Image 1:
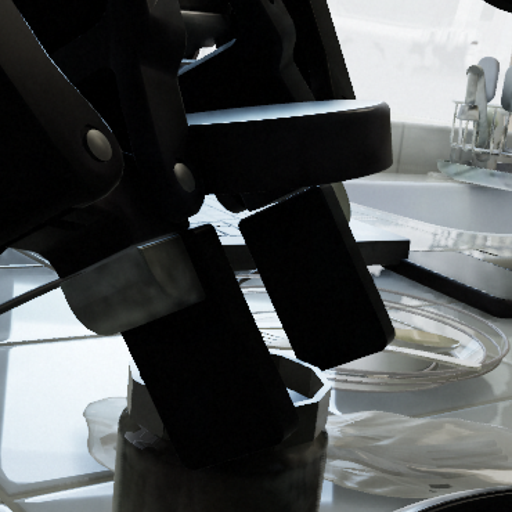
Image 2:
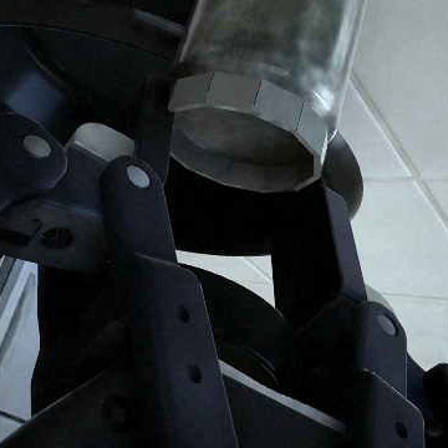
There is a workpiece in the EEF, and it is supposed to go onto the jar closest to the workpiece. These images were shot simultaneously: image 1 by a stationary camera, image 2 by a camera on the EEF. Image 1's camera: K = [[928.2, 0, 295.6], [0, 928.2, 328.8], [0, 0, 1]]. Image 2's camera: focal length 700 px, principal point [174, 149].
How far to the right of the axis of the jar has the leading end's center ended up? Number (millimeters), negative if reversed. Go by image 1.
+3.0

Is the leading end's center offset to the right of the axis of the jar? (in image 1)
Yes

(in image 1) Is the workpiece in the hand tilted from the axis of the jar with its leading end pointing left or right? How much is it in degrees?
Right, 12 deg

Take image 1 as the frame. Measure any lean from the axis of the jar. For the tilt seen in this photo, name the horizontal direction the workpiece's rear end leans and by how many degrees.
Left, 12°

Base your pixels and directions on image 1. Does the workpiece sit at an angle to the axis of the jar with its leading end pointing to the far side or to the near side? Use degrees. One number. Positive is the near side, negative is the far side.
-1
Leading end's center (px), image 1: [268, 174]
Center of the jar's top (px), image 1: [231, 373]
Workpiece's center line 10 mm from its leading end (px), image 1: [263, 117]
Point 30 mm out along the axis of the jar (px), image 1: [247, 217]
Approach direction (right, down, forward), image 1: [-0.12, 0.96, 0.27]
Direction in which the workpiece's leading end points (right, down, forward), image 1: [0.09, 0.95, 0.28]
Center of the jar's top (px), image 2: [236, 151]
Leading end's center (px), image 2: [187, 318]
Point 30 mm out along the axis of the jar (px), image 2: [199, 276]
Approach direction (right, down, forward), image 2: [0.29, -0.85, 0.43]
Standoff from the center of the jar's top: 38.2 mm
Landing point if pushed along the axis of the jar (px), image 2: [235, 157]
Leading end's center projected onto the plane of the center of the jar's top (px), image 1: [246, 374]
